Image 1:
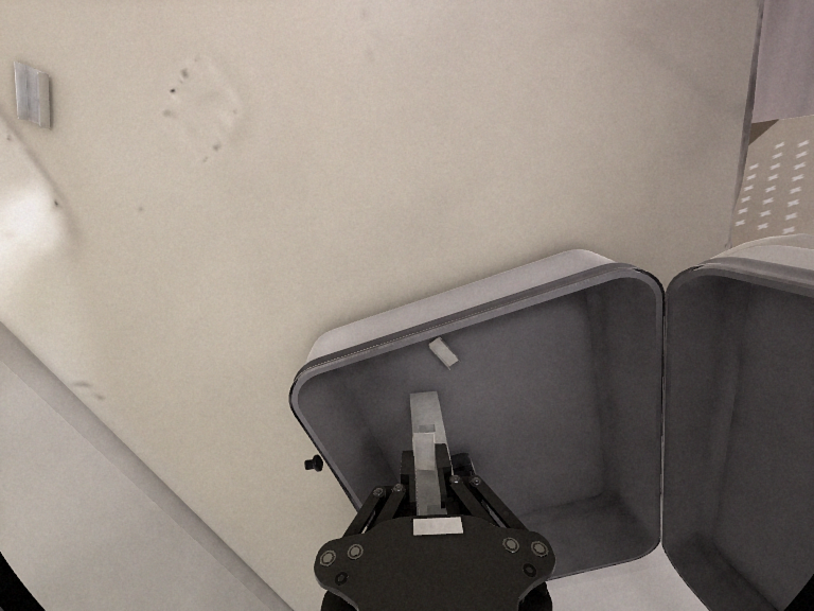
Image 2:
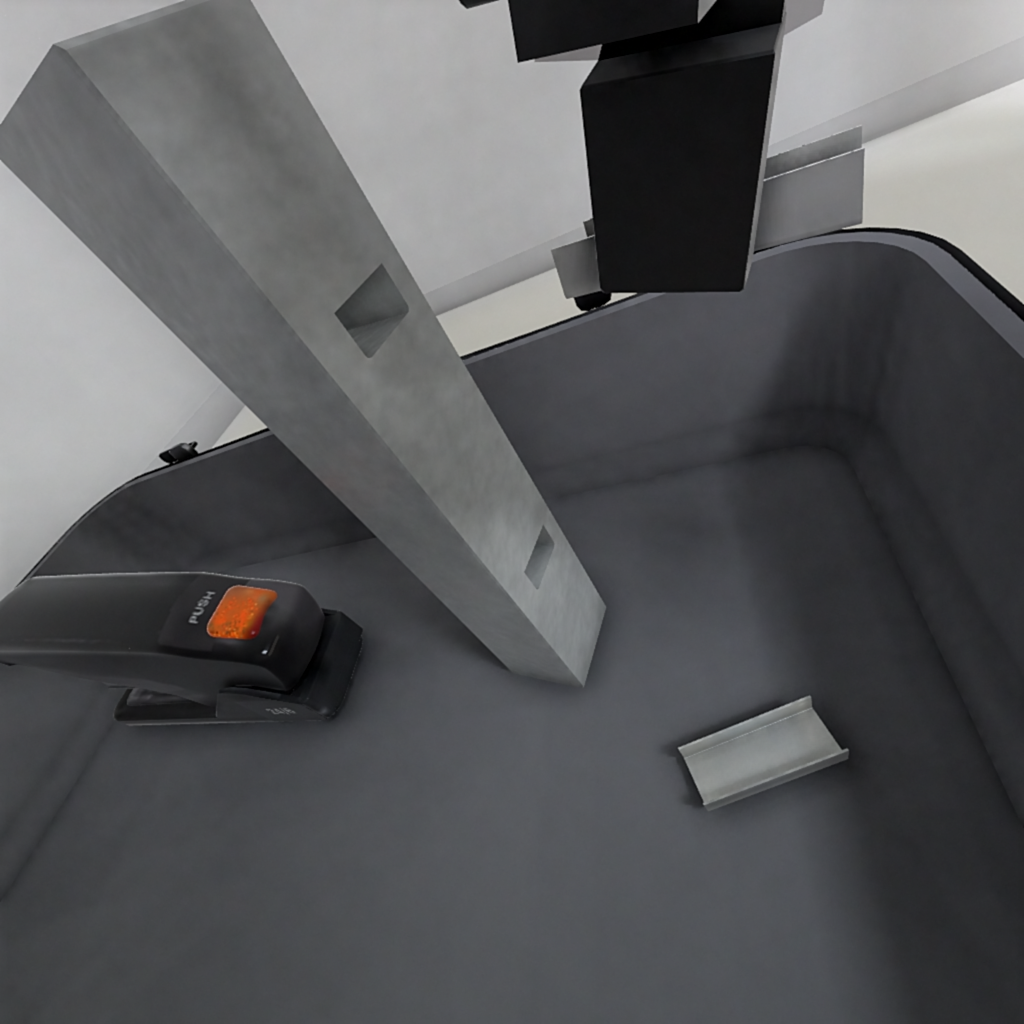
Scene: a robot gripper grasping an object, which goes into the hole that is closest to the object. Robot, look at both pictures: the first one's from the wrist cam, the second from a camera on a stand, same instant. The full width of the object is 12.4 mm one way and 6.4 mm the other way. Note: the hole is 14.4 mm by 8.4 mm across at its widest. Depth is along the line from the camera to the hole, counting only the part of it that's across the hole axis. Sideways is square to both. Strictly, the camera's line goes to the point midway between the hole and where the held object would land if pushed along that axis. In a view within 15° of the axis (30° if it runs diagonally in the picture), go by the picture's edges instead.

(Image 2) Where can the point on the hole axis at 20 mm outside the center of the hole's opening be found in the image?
(475,279)
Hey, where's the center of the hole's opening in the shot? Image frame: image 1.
(437,511)
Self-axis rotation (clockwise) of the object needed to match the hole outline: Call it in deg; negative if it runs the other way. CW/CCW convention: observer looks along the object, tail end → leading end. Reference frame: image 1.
-10
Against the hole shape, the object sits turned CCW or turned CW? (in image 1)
CW
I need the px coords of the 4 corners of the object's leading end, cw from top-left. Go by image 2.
(550,249), (584,220), (596,268), (566,301)
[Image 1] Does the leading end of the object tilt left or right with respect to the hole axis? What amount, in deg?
left, 1 degree
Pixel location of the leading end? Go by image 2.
(575,259)
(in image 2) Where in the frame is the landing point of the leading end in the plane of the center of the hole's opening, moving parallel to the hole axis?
(405,310)
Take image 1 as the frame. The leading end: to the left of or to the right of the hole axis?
left
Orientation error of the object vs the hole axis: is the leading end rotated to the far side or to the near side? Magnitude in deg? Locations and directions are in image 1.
0 degrees
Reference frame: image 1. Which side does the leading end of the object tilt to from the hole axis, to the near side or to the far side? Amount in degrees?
0 degrees
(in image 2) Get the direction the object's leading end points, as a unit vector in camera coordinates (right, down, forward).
[-0.83, -0.01, 0.55]
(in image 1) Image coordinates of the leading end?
(425,473)
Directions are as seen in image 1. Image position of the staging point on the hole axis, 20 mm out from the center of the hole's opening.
(436,491)
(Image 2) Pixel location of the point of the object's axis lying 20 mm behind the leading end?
(735,211)
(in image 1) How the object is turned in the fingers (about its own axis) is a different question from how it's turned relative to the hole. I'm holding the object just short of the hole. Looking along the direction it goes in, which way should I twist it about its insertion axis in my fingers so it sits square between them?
Counterclockwise
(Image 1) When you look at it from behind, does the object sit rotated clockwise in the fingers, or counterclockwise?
clockwise
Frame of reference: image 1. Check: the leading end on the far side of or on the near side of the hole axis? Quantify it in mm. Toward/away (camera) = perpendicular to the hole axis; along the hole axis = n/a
far side, 3 mm
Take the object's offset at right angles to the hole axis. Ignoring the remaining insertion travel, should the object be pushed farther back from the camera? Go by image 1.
No.
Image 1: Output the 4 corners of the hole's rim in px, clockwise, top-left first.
(426,505), (447,503), (449,516), (427,518)
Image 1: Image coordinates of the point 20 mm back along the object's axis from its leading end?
(424,451)
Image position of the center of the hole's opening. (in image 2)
(375,311)
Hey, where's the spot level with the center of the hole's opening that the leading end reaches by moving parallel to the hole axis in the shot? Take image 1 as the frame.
(428,506)
